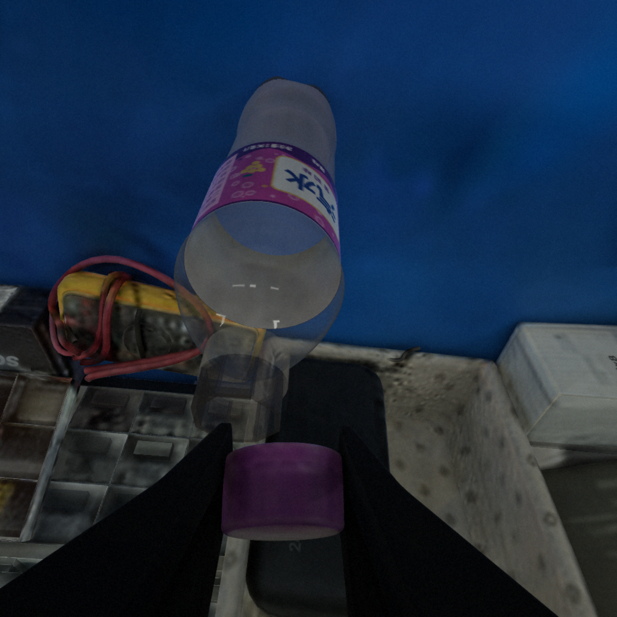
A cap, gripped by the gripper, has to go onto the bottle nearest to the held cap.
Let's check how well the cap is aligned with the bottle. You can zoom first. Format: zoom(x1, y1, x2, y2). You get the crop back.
zoom(150, 310, 440, 600)
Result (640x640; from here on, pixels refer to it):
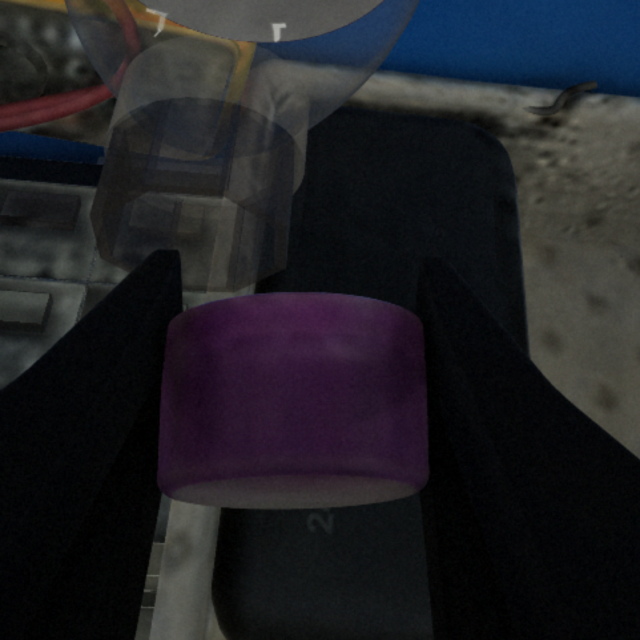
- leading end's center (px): (295, 331)
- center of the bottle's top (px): (190, 242)
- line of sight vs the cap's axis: 75°
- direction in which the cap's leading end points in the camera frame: [-0.02, -0.81, 0.58]
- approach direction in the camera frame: [0.03, -0.68, 0.73]
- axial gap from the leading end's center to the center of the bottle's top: 8.3 mm
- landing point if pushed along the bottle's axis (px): (300, 267)
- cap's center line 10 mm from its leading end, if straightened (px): (289, 417)
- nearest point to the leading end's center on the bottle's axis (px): (179, 306)

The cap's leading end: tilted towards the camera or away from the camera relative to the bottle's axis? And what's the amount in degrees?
towards, 11°

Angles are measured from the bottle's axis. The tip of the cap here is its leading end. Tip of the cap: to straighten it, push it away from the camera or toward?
Away

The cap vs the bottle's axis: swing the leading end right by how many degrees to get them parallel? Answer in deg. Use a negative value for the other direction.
5

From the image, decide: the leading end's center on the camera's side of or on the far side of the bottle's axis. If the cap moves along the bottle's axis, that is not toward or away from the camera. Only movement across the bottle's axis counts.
far side

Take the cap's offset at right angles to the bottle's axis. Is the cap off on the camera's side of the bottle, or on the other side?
the other side
